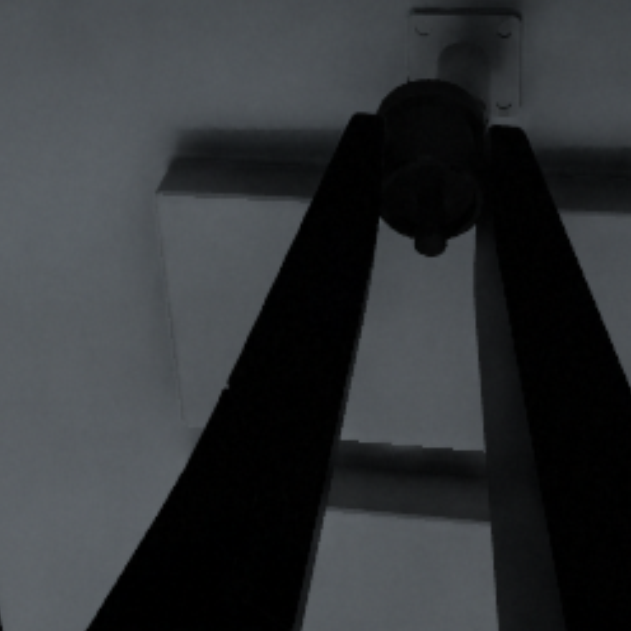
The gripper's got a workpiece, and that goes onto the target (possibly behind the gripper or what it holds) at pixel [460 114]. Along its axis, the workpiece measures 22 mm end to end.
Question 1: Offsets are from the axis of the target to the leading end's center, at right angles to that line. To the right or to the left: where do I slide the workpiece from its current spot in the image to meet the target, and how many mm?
To the right, 4 mm

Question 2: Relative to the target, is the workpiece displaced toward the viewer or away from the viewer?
Toward the viewer

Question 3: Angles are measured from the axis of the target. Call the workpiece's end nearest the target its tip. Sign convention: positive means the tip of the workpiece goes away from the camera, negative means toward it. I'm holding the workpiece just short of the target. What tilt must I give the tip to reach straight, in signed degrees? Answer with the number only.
8

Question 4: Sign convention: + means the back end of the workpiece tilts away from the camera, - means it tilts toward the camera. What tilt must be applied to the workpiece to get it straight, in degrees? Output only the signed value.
-8

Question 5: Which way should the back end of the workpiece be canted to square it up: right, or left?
It should be canted left.

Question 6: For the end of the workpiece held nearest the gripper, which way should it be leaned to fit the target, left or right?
left
